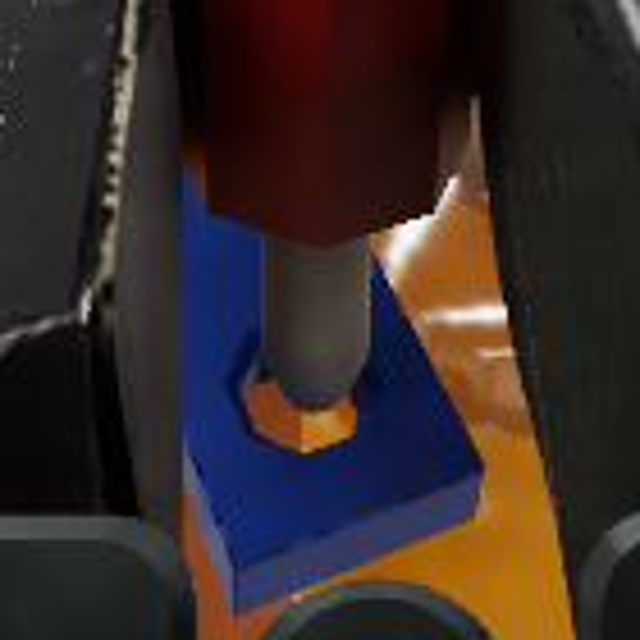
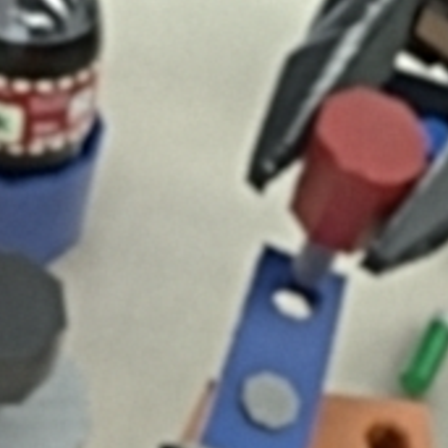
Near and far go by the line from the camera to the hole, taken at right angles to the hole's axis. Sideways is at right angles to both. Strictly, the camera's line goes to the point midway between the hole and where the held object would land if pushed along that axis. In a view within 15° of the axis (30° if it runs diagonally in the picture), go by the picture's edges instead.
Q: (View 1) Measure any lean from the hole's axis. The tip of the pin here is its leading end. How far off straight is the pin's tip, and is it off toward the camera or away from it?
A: 9°, toward the camera

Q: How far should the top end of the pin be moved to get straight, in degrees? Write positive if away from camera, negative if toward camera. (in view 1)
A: -9°

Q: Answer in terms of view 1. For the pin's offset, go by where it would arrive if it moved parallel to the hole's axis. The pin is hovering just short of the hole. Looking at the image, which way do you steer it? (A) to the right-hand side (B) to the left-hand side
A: B

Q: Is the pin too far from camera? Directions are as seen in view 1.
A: No

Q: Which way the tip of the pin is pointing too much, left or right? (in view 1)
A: It points too much to the right.
